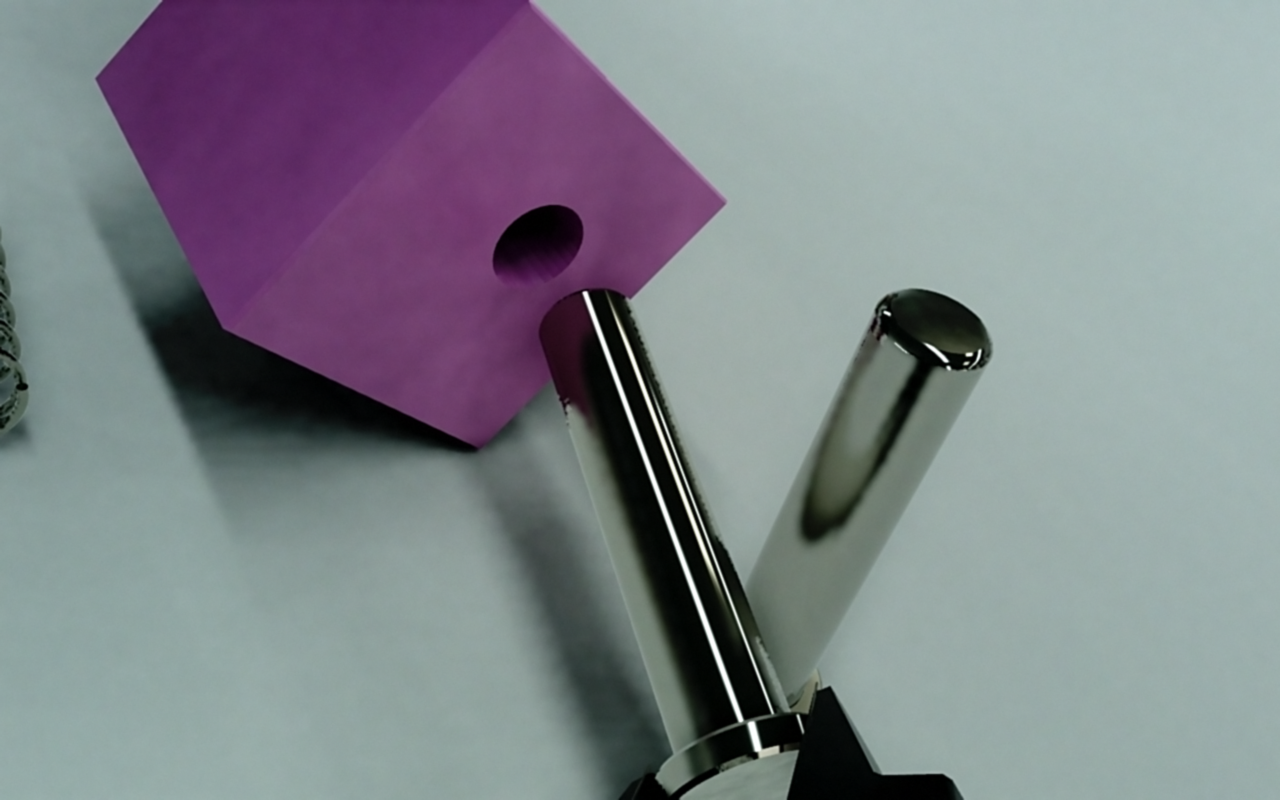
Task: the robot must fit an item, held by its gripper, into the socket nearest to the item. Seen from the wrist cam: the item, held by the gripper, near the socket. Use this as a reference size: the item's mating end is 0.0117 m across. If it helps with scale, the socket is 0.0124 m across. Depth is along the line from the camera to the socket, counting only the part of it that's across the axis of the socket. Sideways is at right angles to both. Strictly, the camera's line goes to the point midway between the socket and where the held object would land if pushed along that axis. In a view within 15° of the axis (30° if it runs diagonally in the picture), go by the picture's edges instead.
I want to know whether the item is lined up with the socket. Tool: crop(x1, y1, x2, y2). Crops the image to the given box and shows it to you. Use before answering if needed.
crop(460, 80, 1020, 640)
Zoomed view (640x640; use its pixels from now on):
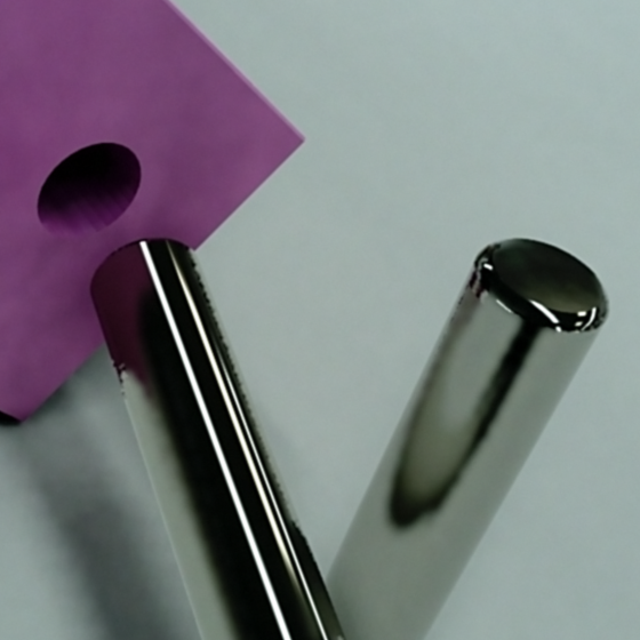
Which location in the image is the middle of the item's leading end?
(142, 270)
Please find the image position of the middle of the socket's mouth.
(90, 191)
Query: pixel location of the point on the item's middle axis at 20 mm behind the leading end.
(197, 425)
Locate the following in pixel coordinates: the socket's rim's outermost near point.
(64, 159)
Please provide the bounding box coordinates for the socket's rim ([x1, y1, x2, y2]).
[37, 142, 141, 238]
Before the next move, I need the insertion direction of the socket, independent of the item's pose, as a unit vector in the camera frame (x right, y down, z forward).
[-0.51, -0.65, 0.56]
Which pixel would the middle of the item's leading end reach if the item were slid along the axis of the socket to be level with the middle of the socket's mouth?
(93, 207)
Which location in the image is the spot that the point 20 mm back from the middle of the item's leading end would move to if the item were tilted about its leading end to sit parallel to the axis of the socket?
(243, 400)
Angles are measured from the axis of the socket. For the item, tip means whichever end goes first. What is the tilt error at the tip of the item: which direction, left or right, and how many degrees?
Right, 14°
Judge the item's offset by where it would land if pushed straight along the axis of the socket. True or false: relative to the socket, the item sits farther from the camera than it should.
True
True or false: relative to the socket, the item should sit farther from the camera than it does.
False
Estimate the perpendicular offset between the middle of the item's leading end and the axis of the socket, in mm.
2.4
